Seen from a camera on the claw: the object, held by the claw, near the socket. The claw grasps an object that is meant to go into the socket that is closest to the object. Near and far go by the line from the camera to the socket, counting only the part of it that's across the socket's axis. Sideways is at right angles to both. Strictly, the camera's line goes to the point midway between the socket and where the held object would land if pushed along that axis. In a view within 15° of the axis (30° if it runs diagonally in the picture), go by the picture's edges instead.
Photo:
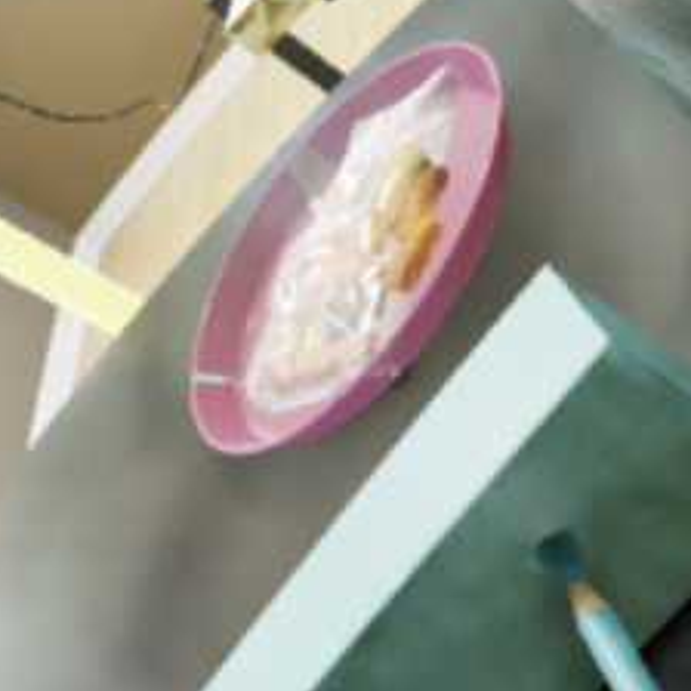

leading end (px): [567, 569]
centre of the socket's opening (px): [557, 552]
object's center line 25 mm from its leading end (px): [618, 660]
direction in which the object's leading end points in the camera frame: [-0.37, -0.58, 0.73]
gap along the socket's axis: 2 mm
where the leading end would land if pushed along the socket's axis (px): [562, 560]
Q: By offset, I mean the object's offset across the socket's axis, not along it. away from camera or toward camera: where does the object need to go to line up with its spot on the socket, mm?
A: toward camera, 3 mm
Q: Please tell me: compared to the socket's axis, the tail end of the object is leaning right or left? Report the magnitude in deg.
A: 0 degrees
